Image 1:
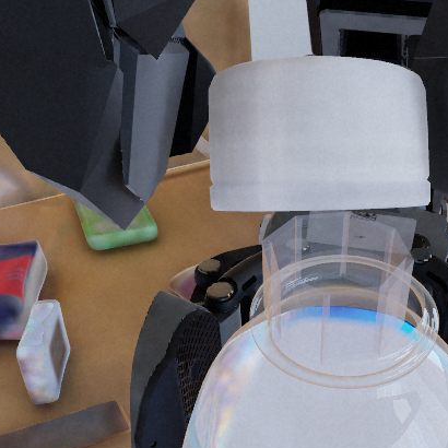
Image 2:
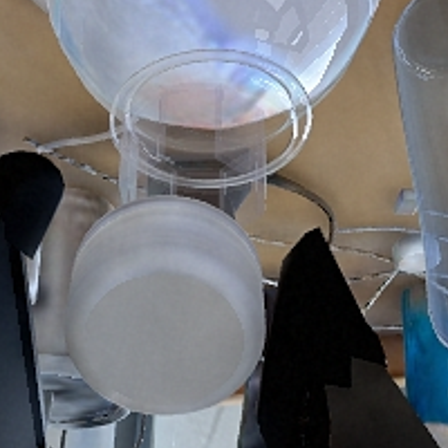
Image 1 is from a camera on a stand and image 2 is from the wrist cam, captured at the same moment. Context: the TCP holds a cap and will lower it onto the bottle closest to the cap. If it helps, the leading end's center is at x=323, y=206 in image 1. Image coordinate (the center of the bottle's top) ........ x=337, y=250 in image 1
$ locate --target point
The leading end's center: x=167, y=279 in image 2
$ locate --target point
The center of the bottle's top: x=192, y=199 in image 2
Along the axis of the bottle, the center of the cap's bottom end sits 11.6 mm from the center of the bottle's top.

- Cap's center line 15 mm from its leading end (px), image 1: x=319, y=96
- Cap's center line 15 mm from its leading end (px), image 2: x=164, y=333
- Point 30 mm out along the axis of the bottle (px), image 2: x=187, y=372
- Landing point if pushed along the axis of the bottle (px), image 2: x=169, y=218
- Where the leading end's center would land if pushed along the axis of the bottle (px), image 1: x=320, y=272
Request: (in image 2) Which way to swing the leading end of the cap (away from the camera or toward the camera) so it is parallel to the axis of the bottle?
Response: Toward
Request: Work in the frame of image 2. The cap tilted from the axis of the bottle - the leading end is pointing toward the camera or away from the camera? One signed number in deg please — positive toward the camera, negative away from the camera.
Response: -29
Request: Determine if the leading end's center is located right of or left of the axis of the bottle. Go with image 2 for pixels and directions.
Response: Left
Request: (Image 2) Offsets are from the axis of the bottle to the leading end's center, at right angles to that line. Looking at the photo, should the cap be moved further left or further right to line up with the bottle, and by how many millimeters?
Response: Further right, 3.6 mm
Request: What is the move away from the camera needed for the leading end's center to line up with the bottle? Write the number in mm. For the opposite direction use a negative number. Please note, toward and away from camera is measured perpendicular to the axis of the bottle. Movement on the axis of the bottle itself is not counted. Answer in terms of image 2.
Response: -5.6
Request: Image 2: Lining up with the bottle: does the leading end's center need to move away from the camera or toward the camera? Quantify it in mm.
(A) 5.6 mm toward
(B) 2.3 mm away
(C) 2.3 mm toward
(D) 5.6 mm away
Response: A
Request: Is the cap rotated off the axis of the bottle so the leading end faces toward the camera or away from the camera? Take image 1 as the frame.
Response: Toward
